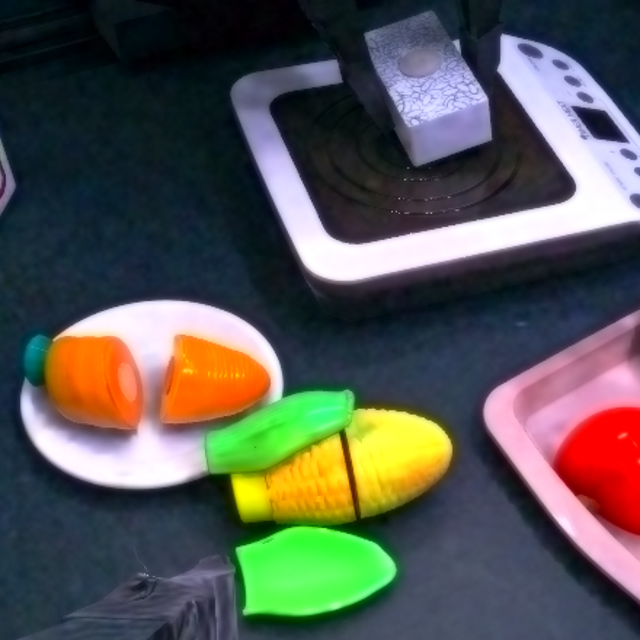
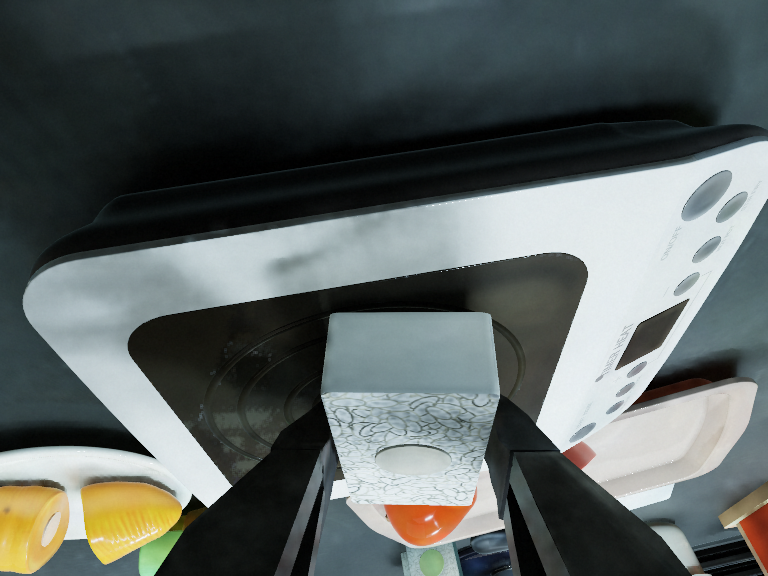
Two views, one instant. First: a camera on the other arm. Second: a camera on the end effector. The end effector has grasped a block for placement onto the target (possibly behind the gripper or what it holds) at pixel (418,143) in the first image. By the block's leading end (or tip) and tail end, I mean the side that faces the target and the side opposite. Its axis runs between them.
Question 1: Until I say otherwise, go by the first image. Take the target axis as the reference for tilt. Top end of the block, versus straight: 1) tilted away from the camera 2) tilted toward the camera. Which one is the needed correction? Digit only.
1
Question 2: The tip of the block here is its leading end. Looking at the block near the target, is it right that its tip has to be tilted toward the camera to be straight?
Yes
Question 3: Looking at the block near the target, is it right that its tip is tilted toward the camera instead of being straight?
No
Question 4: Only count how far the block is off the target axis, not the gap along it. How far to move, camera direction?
19 mm toward the camera.
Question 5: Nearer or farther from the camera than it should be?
farther
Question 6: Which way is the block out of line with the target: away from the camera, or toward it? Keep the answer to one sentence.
It is out of line away from the camera.
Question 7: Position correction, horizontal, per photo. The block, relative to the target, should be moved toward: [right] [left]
Left
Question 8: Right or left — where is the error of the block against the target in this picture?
Right
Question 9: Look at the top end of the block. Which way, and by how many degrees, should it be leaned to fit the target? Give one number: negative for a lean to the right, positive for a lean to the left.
-10.0°
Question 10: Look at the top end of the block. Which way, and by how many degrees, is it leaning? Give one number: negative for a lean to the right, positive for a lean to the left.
+10.0°
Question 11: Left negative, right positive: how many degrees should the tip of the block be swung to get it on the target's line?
-10.0°
